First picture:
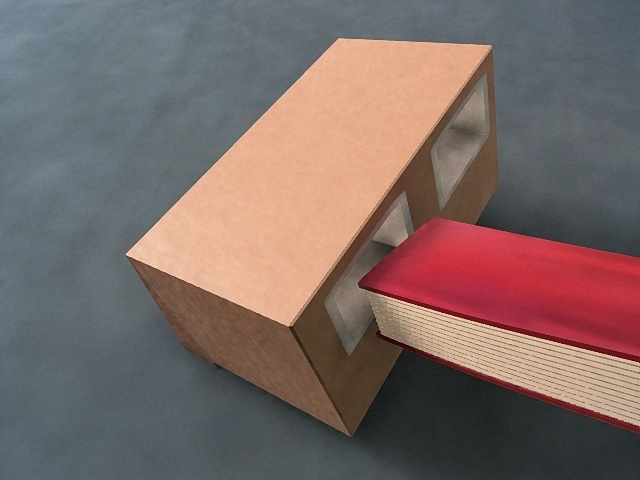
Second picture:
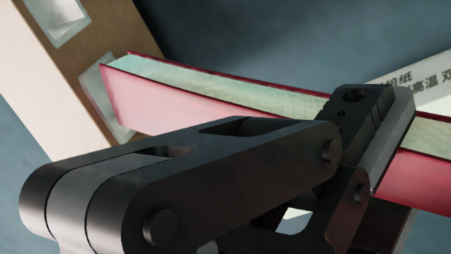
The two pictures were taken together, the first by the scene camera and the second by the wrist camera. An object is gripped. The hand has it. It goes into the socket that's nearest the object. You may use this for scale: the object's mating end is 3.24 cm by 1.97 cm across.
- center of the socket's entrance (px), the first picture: x=376, y=271
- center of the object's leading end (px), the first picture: x=405, y=275
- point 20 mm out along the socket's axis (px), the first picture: x=445, y=293
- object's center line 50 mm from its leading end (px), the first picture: x=597, y=326
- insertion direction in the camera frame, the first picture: [-0.80, -0.25, 0.55]
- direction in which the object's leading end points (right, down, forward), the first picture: [-0.65, -0.16, 0.74]
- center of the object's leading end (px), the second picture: x=123, y=87
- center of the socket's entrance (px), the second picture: x=115, y=99
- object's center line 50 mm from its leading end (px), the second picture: x=186, y=102
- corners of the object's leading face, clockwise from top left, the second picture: x=96, y=64, x=129, y=49, x=148, y=109, x=118, y=125
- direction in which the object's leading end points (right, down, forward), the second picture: [-0.67, -0.17, 0.72]
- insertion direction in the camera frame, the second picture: [-0.76, 0.06, 0.64]
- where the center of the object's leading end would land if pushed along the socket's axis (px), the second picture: x=115, y=89
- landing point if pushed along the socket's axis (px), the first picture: x=385, y=268
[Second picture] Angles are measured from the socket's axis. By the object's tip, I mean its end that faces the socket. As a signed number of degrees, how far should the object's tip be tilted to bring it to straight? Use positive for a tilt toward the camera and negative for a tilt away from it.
+9°
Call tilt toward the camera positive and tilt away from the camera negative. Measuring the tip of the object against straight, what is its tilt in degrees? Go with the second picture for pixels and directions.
-9°
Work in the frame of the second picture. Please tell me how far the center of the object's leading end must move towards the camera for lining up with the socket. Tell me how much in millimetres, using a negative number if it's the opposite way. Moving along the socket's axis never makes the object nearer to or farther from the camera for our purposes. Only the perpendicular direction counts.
1
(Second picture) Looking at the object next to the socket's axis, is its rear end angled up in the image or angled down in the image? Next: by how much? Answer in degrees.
down, 12°
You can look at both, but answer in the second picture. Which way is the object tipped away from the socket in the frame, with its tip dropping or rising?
rising
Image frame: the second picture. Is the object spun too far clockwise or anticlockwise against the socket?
clockwise
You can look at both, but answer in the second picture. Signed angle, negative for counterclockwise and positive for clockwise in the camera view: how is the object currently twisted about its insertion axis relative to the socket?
11°
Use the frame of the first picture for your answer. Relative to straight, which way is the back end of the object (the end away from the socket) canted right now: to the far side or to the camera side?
Camera side
